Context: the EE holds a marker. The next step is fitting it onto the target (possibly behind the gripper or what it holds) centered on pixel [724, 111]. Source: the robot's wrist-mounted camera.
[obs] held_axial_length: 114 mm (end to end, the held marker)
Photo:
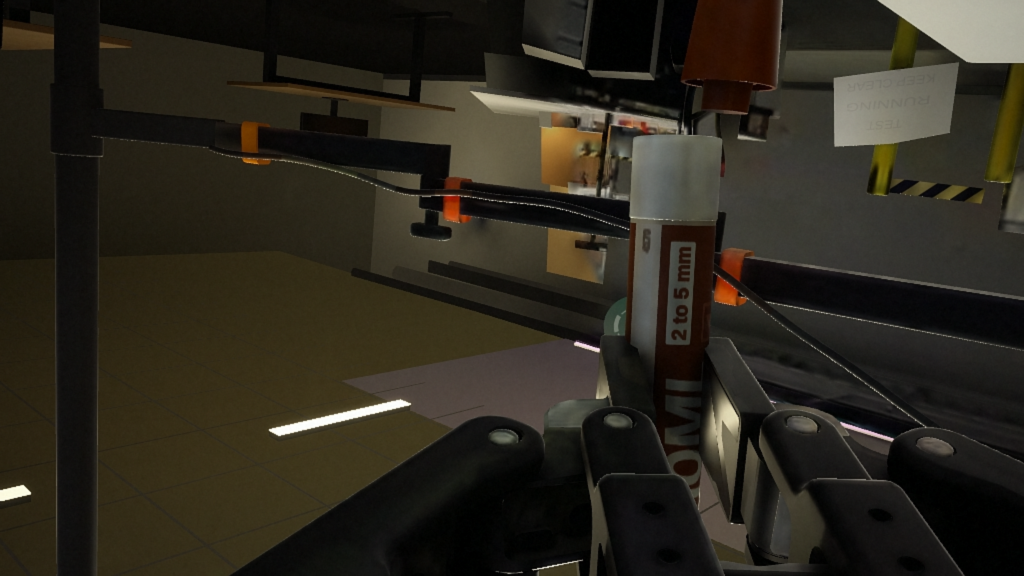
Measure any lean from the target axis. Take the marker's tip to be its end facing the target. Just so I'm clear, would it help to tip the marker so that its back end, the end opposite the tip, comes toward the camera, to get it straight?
No

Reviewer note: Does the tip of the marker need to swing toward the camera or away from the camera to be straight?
The tip needs to swing 2° toward the camera.

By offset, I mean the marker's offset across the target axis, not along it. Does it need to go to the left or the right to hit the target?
right

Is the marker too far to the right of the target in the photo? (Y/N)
N

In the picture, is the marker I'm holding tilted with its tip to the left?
Yes

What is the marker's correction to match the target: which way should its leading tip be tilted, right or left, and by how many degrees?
Right, 5 degrees
